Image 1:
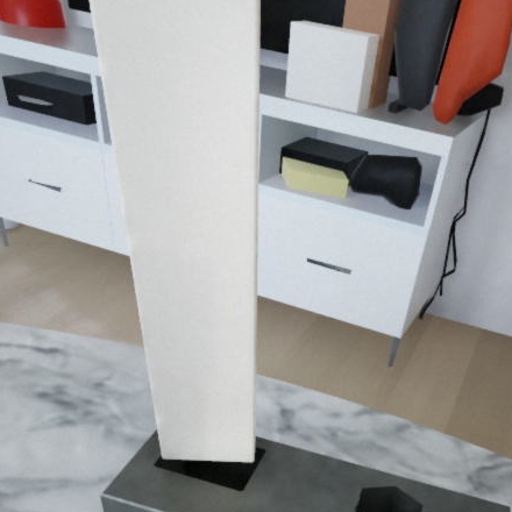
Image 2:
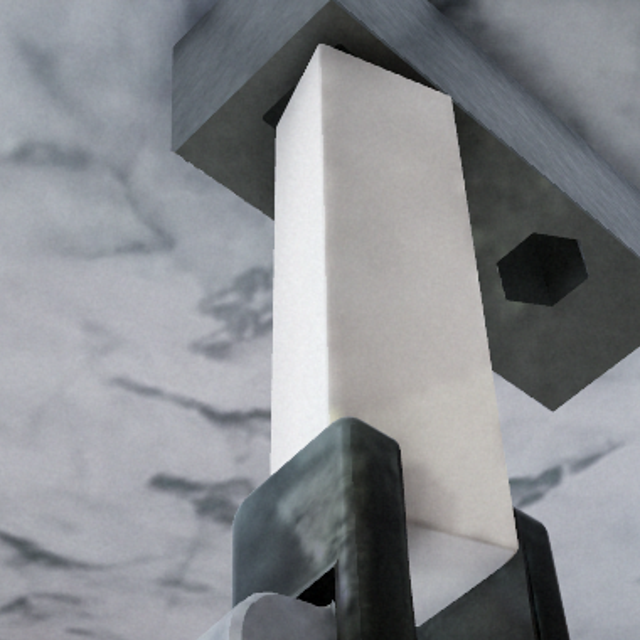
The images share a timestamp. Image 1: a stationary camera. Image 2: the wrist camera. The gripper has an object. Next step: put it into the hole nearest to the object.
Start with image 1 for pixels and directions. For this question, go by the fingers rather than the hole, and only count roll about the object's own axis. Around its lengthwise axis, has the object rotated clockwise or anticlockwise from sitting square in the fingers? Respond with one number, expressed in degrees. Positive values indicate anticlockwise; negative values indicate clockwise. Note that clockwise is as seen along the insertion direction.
16
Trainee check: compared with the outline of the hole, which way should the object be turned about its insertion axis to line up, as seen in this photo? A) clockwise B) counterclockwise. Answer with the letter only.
A
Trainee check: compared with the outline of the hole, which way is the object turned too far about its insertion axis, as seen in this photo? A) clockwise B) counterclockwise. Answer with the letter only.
B
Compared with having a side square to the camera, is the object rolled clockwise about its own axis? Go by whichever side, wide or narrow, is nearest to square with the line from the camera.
yes
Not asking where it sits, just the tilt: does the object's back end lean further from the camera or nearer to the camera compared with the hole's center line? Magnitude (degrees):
nearer, 2°
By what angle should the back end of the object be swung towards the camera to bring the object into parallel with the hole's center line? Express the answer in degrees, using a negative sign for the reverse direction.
-2
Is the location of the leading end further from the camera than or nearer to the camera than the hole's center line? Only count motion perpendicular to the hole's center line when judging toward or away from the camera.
further
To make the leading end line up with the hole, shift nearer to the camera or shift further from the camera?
nearer
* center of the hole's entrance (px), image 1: (211, 457)
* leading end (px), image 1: (210, 440)
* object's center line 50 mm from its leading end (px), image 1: (196, 228)
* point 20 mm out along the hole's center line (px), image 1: (210, 389)
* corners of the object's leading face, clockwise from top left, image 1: (169, 418), (256, 421), (254, 463), (161, 460)
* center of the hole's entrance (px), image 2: (354, 123)
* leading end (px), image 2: (363, 111)
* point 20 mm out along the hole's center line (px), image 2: (365, 194)
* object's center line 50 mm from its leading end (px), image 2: (377, 313)
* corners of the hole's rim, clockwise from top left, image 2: (259, 118), (339, 42), (445, 129), (368, 198)
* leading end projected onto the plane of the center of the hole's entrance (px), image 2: (362, 103)
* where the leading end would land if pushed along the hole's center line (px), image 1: (210, 448)
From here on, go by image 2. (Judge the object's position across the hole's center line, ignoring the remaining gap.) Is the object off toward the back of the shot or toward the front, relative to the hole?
Toward the front
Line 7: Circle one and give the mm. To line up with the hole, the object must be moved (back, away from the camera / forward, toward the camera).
Back, away from the camera, 4 mm
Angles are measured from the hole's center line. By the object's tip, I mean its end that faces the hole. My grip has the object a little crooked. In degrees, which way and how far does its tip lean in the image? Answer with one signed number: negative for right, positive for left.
-3°
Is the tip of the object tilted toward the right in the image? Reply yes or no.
yes
